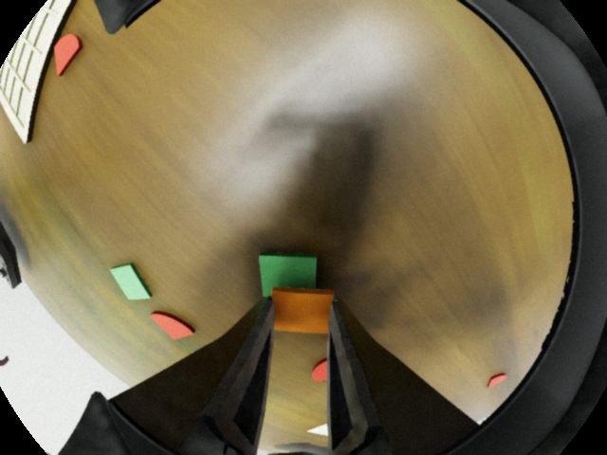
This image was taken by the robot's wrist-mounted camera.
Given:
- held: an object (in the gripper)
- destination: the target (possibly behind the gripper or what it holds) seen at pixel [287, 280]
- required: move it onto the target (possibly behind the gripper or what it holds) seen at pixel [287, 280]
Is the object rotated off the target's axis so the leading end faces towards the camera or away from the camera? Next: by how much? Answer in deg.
towards, 1 deg

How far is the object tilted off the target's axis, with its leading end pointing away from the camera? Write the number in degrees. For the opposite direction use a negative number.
-1

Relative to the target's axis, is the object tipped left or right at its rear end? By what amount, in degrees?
0 deg

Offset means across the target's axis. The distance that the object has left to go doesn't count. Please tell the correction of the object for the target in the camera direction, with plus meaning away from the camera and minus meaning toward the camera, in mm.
-7.9 mm

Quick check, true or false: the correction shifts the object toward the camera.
True

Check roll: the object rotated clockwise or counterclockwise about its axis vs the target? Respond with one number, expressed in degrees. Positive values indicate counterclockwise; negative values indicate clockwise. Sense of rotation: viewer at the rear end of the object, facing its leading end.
-1

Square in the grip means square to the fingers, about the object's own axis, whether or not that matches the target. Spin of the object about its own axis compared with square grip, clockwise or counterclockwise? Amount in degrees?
0 deg

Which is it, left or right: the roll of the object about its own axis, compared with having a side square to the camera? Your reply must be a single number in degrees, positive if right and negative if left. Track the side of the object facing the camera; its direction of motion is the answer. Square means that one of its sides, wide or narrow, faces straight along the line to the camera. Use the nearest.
-2
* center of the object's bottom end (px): [302, 309]
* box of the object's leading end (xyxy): [272, 286, 333, 328]
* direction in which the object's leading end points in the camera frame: [0.06, -0.44, 0.90]
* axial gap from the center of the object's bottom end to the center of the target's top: 9.2 mm
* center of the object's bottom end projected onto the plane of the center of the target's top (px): [303, 295]
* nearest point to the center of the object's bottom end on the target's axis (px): [285, 293]
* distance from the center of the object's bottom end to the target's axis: 11.3 mm
